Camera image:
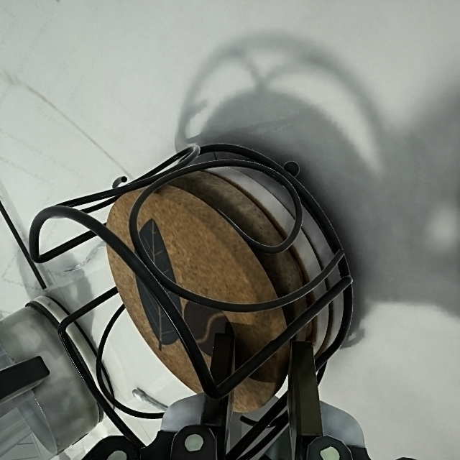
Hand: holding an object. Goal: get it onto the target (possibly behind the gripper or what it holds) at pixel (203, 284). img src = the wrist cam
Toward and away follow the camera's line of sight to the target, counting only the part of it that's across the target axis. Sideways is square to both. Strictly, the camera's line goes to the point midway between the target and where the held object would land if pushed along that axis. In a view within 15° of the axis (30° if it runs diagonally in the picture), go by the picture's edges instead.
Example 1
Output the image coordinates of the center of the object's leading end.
(193, 297)
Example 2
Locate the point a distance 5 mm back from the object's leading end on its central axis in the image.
(184, 303)
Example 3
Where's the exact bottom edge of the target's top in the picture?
(267, 383)
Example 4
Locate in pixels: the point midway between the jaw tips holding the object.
(261, 355)
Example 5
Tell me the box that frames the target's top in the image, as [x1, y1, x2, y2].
[134, 174, 295, 381]
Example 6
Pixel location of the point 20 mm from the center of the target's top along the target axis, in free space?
(168, 307)
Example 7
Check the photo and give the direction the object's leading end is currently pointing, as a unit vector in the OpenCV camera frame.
[0.68, -0.40, 0.62]
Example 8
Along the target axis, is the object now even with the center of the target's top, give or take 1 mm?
no
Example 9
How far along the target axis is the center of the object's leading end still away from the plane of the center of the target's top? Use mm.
10.9 mm
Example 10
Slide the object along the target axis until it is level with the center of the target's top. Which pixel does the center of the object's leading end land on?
(212, 284)
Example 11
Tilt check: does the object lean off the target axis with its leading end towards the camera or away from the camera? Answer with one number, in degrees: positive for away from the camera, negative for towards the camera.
0
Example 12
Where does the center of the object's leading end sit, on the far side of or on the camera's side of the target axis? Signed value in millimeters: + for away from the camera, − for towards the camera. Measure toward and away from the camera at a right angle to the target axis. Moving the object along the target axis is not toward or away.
-5.8
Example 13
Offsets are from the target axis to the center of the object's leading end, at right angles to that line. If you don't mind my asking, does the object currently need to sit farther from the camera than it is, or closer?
farther
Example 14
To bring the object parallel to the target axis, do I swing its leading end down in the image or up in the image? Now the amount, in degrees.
down, 1°
